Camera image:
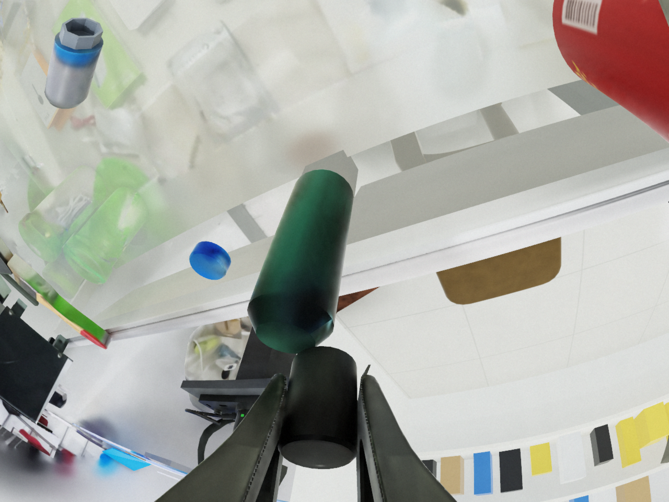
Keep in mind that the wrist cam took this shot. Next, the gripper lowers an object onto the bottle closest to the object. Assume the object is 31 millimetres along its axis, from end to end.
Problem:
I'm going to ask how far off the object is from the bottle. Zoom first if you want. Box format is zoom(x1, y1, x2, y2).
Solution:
zoom(170, 252, 420, 502)
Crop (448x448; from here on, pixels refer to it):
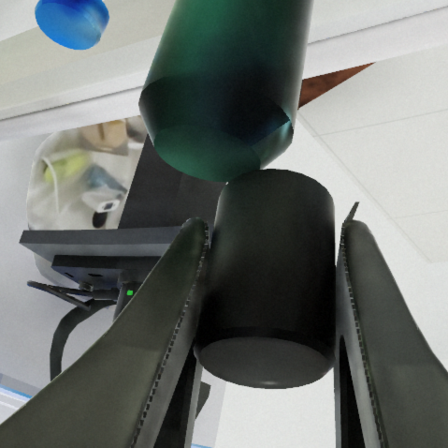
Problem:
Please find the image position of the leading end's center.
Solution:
[276, 208]
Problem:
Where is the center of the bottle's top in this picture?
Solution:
[206, 155]
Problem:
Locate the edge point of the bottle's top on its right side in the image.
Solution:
[264, 168]
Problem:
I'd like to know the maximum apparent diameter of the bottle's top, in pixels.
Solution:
118 px
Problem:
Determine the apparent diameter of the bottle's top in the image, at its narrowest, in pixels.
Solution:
55 px
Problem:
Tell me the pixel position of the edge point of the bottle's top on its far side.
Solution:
[204, 181]
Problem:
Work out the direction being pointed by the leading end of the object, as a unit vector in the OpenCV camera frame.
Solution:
[0.04, -0.49, 0.87]
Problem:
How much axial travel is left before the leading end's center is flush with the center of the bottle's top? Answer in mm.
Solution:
3.7 mm
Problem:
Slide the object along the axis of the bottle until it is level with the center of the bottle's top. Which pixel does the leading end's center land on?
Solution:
[279, 190]
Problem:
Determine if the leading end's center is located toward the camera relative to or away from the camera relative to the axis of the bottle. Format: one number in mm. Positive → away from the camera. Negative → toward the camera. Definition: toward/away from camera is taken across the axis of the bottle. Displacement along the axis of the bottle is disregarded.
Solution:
+7.4
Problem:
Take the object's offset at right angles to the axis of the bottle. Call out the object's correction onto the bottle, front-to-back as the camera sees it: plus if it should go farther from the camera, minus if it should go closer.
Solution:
-7.4 mm
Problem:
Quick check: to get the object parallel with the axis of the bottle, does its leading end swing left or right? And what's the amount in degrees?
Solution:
right, 2 degrees
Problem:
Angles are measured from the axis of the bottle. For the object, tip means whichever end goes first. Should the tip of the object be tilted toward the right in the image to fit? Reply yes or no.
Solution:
yes
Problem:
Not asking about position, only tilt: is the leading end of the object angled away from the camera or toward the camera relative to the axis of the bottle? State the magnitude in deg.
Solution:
away, 15 degrees
